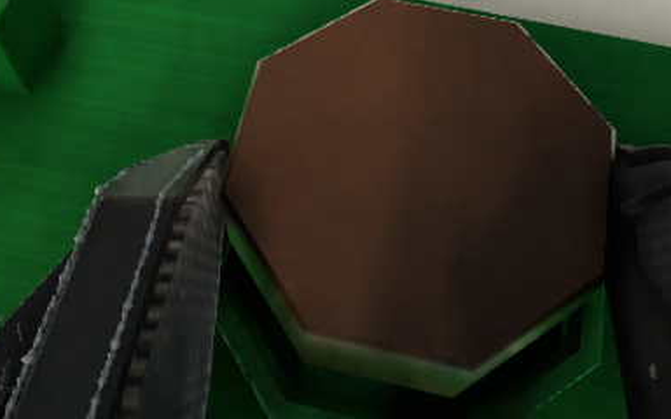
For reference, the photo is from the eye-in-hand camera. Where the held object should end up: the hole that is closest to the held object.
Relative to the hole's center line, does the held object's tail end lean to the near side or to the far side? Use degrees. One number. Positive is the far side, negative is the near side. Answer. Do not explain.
-1

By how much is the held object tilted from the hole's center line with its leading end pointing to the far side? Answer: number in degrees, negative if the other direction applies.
1

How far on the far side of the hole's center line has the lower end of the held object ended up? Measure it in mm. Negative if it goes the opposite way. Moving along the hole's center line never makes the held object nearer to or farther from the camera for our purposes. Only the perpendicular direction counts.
2

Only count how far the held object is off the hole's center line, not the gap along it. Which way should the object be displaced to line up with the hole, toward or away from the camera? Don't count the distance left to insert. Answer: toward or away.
toward

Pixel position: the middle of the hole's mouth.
x=402, y=232

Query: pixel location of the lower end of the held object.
x=406, y=213

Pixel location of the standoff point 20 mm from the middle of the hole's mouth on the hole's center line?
x=419, y=171

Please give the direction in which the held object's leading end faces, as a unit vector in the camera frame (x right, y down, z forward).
[0.00, 0.50, 0.87]

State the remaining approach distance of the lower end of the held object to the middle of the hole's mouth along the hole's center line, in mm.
2 mm

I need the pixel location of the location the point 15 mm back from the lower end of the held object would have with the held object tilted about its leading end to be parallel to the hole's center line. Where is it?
x=419, y=166

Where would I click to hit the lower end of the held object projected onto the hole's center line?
x=403, y=228

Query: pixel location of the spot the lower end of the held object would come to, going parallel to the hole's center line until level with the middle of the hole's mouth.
x=405, y=218
